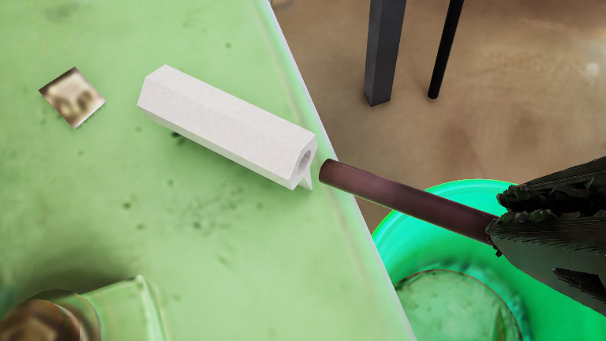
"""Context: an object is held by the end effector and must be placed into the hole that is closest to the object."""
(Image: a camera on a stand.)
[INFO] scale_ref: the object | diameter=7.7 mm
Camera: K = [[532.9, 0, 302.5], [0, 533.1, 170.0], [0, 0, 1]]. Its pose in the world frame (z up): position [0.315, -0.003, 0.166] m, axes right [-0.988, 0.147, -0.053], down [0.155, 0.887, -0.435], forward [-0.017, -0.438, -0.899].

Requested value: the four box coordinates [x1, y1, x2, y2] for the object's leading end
[318, 158, 332, 183]
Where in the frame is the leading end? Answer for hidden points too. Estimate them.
(325, 170)
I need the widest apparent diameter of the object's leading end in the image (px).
26 px
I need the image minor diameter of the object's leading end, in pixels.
11 px
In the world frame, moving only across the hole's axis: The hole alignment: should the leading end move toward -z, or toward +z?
-z
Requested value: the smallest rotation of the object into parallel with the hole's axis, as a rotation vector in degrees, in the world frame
[-8, -11, 0]
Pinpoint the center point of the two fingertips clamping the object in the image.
(504, 226)
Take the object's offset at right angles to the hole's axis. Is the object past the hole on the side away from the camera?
No
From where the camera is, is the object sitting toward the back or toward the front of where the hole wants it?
front
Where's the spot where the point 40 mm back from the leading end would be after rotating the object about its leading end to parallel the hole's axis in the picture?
(454, 232)
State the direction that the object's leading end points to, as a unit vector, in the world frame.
[0.77, -0.59, -0.24]
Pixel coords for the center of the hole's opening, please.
(304, 162)
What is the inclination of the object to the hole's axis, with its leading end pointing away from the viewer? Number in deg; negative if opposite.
13
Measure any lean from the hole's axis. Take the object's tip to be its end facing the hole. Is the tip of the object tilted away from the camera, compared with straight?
Yes
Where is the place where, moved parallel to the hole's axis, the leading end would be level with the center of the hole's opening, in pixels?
(303, 160)
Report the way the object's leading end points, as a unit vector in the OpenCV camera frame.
[-0.83, -0.30, 0.46]
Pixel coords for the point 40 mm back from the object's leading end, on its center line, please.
(458, 218)
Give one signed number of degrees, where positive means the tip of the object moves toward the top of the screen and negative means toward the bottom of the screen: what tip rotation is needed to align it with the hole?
5
